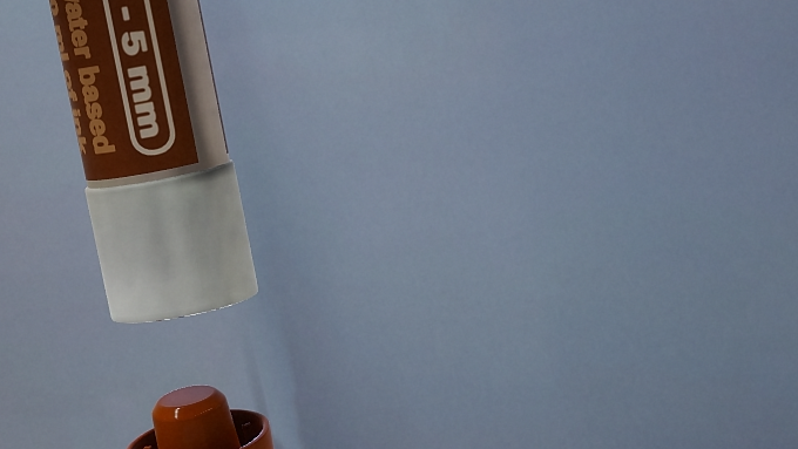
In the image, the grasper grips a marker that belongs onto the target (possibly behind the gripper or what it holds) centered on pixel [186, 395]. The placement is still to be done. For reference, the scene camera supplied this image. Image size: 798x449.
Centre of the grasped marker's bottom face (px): [185, 306]

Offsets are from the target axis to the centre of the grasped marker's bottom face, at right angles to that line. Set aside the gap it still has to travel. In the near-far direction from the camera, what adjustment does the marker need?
Move it nearer the camera.

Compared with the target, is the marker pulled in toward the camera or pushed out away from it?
Pushed out

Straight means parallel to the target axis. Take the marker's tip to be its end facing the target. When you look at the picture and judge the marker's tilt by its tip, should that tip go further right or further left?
The tip should go further right.

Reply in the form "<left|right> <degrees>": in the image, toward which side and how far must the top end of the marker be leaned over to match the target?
left 2
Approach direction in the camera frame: [0.20, 0.92, 0.33]

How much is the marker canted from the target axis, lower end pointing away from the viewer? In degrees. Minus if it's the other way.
-8

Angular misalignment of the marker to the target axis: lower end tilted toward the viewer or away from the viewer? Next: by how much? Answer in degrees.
Toward, 8°
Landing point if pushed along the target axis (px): [204, 384]
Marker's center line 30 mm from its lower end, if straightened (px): [126, 63]
